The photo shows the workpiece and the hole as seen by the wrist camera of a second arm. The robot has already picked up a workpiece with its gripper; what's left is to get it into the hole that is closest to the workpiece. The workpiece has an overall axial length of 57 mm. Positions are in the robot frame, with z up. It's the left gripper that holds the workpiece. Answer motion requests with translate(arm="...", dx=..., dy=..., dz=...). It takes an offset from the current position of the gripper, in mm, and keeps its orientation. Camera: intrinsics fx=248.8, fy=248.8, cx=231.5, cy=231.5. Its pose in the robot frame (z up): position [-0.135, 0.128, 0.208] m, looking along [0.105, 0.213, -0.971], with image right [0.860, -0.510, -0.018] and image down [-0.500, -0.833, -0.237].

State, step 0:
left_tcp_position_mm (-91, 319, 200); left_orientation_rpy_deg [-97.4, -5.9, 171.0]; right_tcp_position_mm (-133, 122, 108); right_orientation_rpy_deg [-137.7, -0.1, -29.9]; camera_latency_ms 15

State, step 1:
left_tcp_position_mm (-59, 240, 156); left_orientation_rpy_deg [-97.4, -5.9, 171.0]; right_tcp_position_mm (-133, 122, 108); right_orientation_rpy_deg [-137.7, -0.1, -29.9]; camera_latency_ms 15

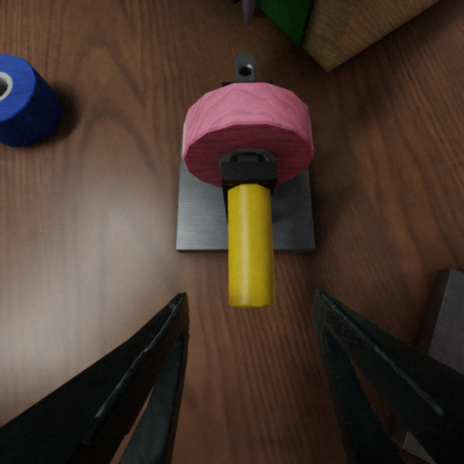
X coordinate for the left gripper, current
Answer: -59 mm
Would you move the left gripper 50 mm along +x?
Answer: translate(arm="left", dx=50, dy=0, dz=0)
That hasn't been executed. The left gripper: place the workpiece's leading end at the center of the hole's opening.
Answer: translate(arm="left", dx=0, dy=0, dz=-25)
